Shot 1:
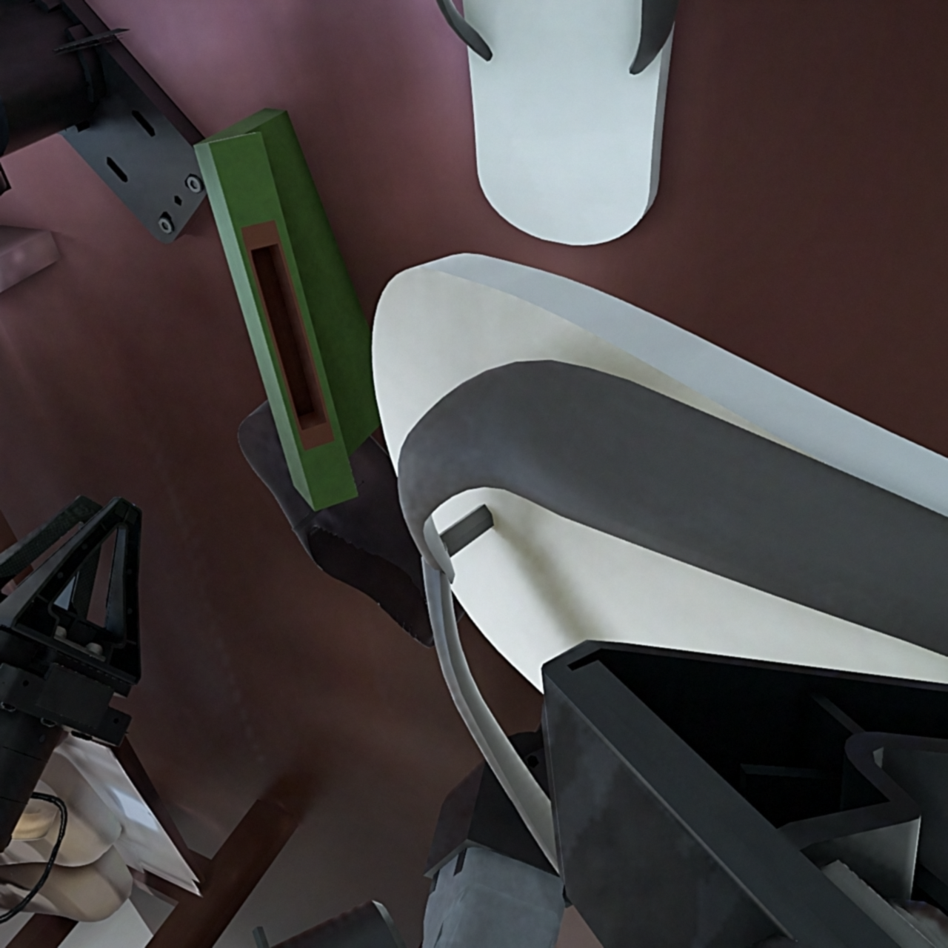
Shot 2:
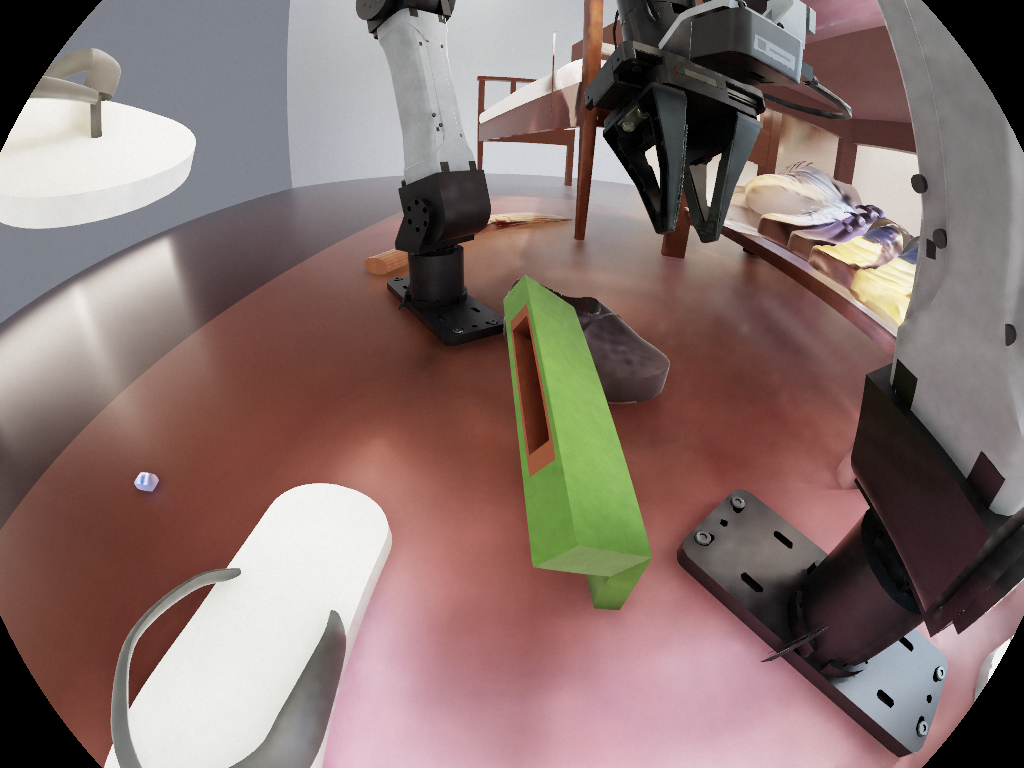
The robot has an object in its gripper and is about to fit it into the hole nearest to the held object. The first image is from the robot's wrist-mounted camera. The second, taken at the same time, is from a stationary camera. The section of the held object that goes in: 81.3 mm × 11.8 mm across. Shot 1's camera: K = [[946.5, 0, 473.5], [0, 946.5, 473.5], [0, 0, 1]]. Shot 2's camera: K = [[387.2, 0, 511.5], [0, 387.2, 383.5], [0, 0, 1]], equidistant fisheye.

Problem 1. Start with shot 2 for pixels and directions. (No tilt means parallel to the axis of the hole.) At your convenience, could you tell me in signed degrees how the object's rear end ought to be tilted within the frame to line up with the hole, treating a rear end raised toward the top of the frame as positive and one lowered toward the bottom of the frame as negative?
+2°

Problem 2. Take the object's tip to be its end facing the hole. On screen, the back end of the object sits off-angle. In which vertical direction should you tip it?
Up

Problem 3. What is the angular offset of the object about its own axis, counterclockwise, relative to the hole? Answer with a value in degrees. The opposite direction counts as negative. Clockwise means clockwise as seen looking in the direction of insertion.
1

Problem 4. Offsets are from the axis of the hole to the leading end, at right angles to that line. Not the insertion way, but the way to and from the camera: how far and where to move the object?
13.0 mm farther from the camera

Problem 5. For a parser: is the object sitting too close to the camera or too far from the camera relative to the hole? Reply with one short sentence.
It is too close to the camera.

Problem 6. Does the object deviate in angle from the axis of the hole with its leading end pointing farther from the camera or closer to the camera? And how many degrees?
7° closer

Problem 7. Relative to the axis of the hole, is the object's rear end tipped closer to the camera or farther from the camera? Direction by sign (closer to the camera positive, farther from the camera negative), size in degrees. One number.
-7

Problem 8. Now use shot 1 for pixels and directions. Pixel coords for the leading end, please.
[399, 414]

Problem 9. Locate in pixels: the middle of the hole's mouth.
[290, 339]

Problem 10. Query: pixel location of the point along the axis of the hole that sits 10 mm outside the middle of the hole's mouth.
[295, 343]

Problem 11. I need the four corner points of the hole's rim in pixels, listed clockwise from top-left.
[249, 250], [278, 243], [327, 422], [301, 430]

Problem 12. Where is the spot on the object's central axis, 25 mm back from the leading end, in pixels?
[443, 442]

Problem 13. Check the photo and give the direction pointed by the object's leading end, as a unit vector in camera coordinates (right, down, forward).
[-0.51, -0.32, 0.80]

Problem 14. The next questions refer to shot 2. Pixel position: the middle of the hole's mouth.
[527, 375]

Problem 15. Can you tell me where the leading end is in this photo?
[161, 185]

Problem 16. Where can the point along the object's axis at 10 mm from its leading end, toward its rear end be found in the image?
[145, 178]

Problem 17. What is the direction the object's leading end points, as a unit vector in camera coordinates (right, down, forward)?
[0.85, 0.39, 0.35]

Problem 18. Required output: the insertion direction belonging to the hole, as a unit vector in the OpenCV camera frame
[0.79, 0.39, 0.47]

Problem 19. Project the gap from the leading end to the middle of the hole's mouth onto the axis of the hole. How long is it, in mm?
173.4 mm

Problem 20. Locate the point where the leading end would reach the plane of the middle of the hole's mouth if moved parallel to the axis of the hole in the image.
[543, 378]

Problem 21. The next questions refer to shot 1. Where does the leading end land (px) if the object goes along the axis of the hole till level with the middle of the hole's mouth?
[264, 323]

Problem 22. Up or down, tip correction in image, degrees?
Down 4°

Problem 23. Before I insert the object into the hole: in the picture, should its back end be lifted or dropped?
Lifted
